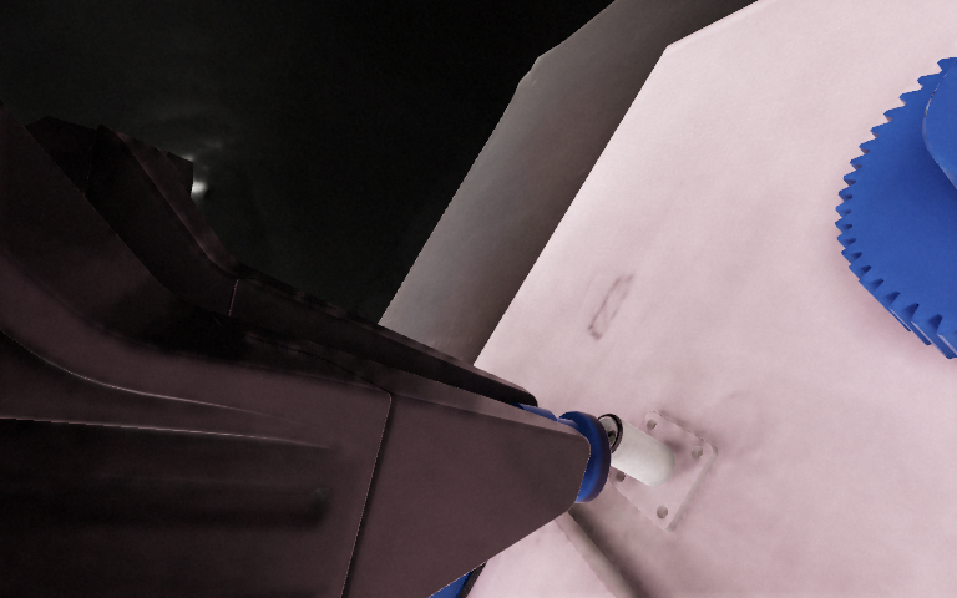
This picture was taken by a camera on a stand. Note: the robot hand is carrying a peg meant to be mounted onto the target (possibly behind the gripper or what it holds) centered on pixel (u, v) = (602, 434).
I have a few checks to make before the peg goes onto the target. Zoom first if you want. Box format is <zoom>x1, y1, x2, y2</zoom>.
<zoom>500, 360, 690, 550</zoom>
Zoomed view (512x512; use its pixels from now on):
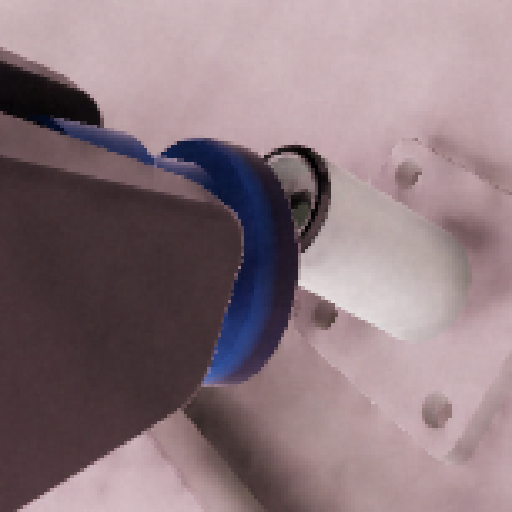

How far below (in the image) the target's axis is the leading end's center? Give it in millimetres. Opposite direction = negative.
5

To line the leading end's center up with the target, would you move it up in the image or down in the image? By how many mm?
Up, 5 mm

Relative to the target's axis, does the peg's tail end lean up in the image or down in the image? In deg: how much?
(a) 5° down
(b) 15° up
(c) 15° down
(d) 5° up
c

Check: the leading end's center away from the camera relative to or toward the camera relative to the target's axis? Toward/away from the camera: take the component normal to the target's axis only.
Toward

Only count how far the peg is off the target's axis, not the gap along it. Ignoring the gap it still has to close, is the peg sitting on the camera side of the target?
Yes
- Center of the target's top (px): (276, 201)
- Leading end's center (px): (225, 261)
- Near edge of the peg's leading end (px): (300, 307)
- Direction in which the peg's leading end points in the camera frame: [0.89, 0.25, 0.38]
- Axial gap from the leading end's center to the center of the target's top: 5 mm
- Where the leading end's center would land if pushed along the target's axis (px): (284, 293)
